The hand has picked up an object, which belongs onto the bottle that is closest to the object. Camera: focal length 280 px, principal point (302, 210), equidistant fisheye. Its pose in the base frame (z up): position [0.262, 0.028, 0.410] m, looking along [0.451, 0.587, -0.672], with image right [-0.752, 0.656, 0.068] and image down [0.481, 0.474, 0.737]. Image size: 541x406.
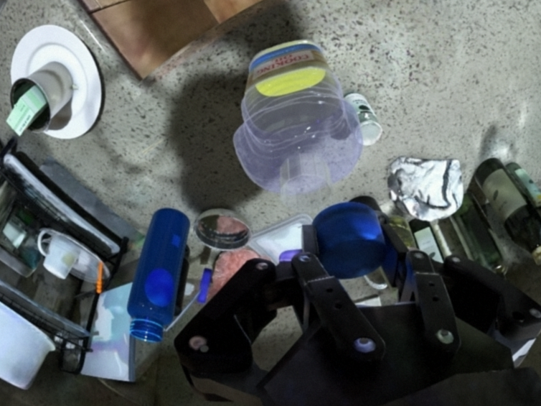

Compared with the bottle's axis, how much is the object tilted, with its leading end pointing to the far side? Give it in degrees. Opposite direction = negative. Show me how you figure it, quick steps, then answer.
If it were straight, the object would be seen about 52° from end-on
It's seen about 51° from end-on
Its rear end leans 52 - 51 = 1° to the near side, so its leading end points to the far side
So: +1

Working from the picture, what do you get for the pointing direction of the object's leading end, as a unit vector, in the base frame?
[-0.01, 0.02, -1.00]

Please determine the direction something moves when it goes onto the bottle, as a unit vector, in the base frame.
[0.00, 0.00, -1.00]

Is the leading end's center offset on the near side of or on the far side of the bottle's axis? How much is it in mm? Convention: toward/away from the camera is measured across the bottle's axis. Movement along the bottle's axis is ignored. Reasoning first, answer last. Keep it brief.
Leading end at (344, 225), bottle at (306, 194)
Gap along the axis ≈ 28.1 mm
Pushed straight on, it lands at (337, 193)
Its miss has a component of 4.1 px to the far side
Scale that way ≈ 1.05 px/mm
Offset = 4.1 / 1.05 = 3.9 mm
So: far side, 3.9 mm

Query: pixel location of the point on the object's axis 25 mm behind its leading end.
(350, 259)

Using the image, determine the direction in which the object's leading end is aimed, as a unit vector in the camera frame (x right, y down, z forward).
[-0.05, -0.73, 0.68]
